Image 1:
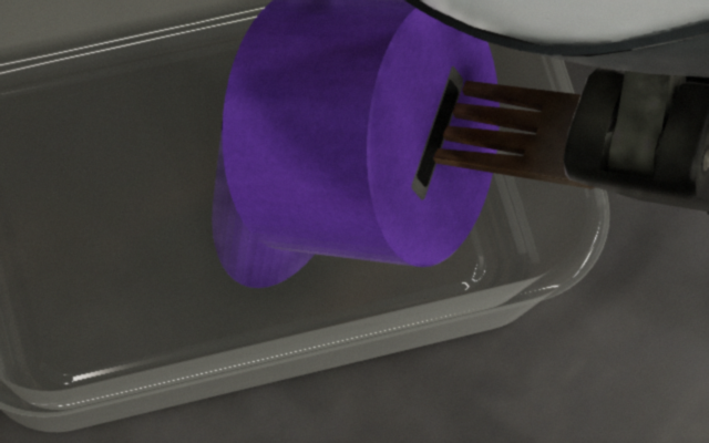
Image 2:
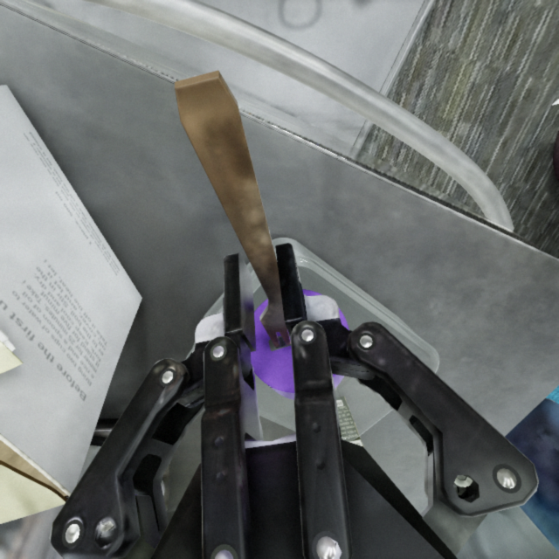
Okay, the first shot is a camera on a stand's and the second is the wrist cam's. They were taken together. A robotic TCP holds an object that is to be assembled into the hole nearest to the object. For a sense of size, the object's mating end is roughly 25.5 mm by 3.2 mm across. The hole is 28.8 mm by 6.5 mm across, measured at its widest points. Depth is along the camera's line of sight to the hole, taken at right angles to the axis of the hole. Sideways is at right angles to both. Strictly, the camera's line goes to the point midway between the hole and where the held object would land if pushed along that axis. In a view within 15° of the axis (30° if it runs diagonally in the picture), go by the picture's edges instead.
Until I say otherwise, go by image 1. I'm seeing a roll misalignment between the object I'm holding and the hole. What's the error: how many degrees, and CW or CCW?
7° CW
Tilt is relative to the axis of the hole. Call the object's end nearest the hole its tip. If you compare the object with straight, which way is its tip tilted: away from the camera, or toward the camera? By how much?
Toward the camera, 3 degrees
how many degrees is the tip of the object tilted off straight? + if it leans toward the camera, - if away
+3°
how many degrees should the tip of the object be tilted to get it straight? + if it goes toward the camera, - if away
-3°
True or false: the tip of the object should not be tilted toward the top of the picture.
True
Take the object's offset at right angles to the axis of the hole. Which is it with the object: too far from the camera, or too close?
Too close to the camera, 2.5 mm.
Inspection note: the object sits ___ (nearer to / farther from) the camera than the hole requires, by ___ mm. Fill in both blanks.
Nearer to, 2.5 mm
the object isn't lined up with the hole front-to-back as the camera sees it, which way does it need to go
back, away from the camera
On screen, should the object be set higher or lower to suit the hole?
lower
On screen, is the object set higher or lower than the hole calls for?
higher
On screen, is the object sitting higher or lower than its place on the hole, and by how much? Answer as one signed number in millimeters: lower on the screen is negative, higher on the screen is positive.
+3.2 mm
